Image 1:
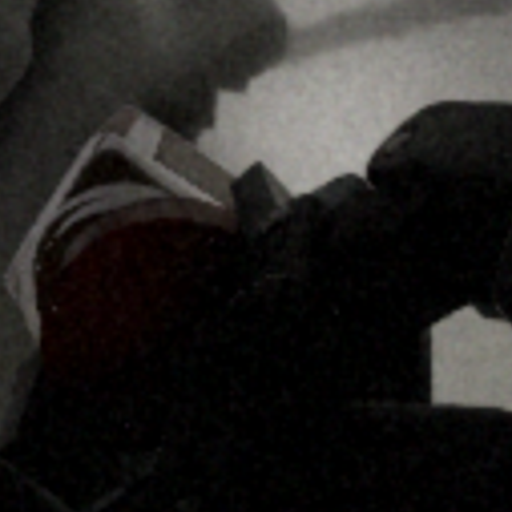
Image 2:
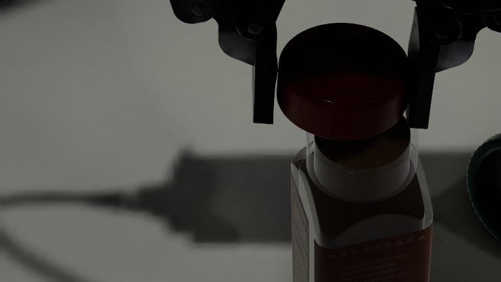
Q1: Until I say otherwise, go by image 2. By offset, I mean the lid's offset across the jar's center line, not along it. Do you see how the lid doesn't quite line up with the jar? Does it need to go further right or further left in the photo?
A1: It needs to go further right.
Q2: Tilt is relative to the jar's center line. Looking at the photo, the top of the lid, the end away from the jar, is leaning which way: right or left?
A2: right
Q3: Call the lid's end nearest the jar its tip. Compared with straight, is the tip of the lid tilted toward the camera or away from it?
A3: The tip is tilted 4° toward the camera.
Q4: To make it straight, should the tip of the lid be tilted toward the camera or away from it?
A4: The tip should be tilted 4° away from the camera.
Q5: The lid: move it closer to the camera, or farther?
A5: Closer
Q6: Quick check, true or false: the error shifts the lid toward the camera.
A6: False
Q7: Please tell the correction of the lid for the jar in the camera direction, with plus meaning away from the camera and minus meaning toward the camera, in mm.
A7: -6.9 mm
